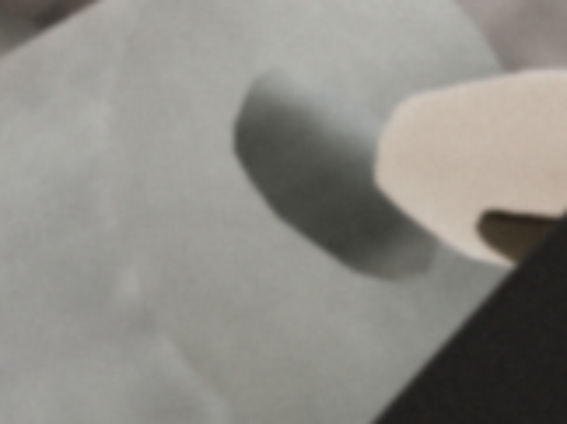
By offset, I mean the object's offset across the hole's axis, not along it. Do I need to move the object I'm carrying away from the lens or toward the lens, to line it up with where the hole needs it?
I need to move it away from the lens.
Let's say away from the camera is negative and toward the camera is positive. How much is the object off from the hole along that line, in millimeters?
+2.2 mm
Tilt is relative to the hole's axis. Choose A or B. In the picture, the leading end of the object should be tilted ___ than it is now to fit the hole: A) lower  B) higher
A
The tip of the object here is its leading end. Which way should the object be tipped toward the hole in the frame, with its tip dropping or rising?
dropping
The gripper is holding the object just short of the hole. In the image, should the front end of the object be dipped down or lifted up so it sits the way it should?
down
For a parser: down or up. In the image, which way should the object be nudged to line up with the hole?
up
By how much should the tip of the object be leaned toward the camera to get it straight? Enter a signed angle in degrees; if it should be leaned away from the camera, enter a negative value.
4.9°
